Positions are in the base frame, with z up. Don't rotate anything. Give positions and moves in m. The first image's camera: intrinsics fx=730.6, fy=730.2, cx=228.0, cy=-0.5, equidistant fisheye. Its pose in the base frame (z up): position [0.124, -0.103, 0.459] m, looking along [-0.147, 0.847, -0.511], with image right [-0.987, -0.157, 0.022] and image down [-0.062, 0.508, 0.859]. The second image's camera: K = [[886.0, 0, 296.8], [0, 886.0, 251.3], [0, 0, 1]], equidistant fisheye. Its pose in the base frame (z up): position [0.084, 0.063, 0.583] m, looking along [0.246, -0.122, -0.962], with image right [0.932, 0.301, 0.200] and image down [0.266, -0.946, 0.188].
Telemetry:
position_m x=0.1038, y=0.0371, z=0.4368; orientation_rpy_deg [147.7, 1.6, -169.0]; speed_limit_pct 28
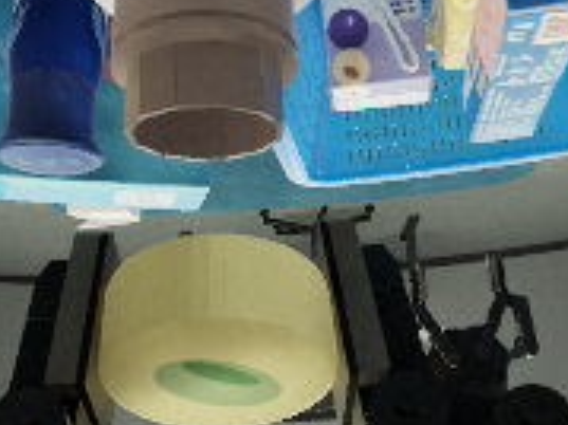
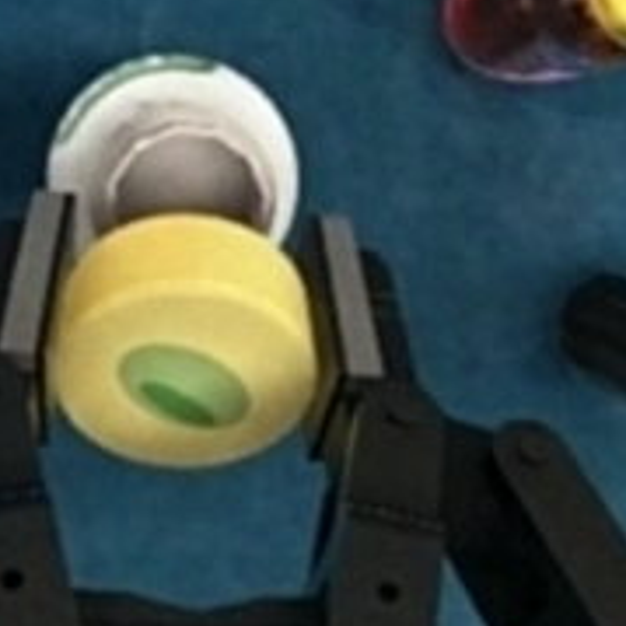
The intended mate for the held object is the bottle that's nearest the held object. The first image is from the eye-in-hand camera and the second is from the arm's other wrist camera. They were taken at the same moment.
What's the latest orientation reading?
[147.7, 1.6, -169.0]
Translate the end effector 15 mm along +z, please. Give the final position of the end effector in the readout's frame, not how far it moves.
x=0.1038, y=0.0371, z=0.4518
